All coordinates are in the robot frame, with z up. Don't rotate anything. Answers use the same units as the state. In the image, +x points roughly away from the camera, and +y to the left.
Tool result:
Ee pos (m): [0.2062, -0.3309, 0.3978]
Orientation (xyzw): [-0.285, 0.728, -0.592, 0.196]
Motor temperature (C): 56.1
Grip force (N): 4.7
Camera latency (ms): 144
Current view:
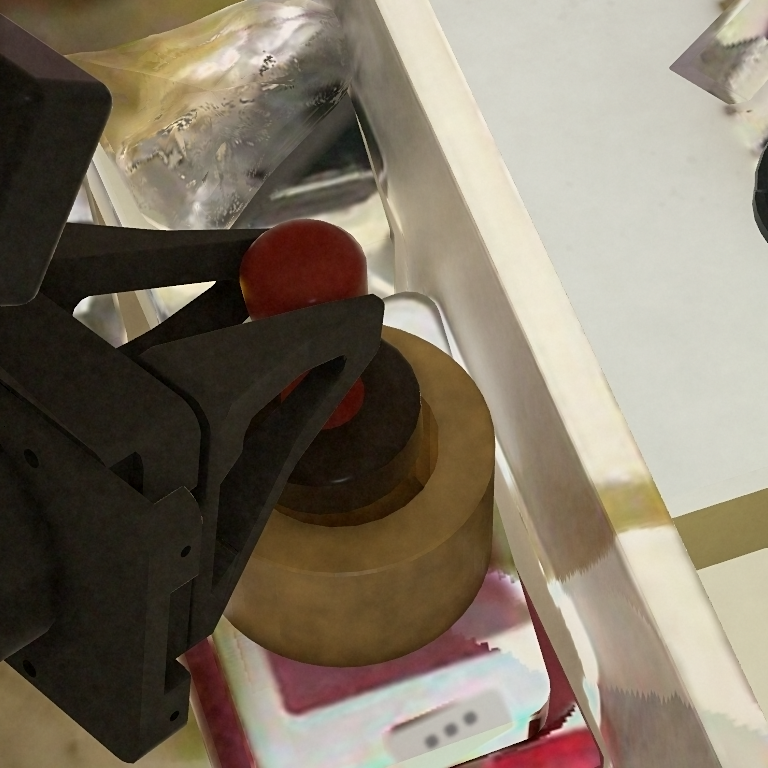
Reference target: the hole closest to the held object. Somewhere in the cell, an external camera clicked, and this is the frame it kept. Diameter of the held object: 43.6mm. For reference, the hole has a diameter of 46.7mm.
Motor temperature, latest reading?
56.1 C
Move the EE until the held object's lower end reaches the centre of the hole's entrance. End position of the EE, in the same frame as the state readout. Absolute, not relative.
[0.2074, -0.3332, 0.3926]
